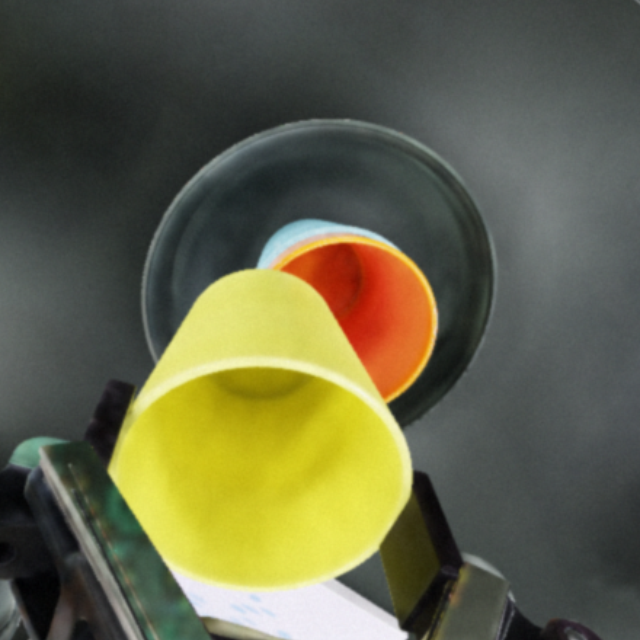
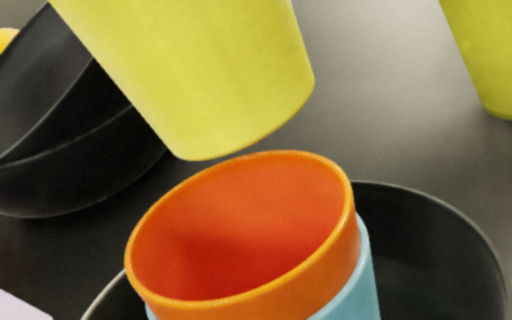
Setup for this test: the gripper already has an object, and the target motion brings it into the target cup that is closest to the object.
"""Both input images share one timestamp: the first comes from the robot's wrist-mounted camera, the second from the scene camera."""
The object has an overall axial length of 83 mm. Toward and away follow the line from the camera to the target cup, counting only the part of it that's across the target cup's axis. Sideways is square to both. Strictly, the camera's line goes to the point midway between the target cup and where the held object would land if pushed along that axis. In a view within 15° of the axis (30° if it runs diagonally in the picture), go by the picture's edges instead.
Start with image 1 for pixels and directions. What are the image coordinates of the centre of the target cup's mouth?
(342, 332)

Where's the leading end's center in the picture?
(260, 335)

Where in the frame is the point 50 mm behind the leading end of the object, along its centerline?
(259, 414)

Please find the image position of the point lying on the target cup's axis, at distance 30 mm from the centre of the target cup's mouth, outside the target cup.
(357, 361)

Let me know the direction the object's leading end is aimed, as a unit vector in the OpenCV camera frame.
[0.01, -0.49, 0.87]

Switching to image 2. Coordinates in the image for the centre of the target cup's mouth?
(235, 220)

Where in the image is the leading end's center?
(243, 115)

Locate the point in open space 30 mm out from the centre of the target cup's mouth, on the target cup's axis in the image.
(203, 145)

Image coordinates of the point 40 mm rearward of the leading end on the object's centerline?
(189, 14)

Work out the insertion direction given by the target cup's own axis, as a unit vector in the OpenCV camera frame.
[0.32, 0.80, 0.51]

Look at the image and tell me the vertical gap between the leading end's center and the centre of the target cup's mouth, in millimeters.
17.9 mm

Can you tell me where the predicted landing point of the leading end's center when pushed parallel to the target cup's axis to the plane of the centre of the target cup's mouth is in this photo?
(259, 157)

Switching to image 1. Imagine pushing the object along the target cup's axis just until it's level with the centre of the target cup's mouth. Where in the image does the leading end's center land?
(257, 320)

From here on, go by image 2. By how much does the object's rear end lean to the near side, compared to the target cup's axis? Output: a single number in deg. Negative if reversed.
-6.0

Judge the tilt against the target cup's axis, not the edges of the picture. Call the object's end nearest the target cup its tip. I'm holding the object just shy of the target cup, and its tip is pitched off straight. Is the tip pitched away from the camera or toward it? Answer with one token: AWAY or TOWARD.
TOWARD

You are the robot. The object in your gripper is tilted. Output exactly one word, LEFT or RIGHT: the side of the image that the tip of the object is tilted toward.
RIGHT

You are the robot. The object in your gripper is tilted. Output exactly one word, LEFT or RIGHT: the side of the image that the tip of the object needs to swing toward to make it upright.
LEFT

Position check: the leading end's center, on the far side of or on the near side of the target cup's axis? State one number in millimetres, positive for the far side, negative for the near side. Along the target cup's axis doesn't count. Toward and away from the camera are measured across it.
31.1

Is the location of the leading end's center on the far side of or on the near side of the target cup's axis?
far side

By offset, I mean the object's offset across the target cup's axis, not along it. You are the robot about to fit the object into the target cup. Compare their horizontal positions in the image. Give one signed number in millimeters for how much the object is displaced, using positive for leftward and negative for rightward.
-15.7 mm

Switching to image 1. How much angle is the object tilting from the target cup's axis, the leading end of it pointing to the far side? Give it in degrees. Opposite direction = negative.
-5.9
